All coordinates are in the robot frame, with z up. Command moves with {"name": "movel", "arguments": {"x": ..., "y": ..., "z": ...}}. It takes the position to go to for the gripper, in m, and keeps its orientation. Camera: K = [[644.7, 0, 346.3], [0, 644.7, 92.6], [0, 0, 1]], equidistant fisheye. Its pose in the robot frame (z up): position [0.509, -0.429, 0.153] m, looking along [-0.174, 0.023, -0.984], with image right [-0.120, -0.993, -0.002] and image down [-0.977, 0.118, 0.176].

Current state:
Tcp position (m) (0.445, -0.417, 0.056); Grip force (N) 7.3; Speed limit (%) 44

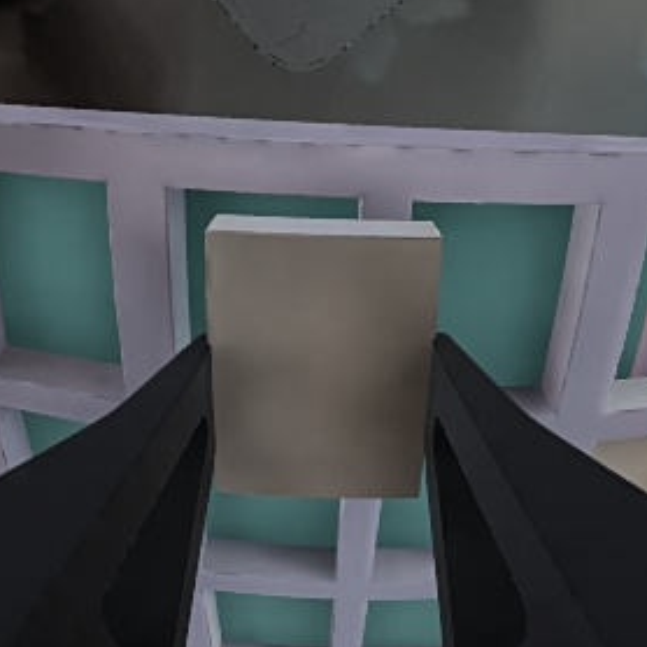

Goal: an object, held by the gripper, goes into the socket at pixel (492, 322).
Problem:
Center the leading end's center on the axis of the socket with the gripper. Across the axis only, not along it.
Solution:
{"name": "movel", "arguments": {"x": 0.434, "y": -0.452, "z": 0.056}}
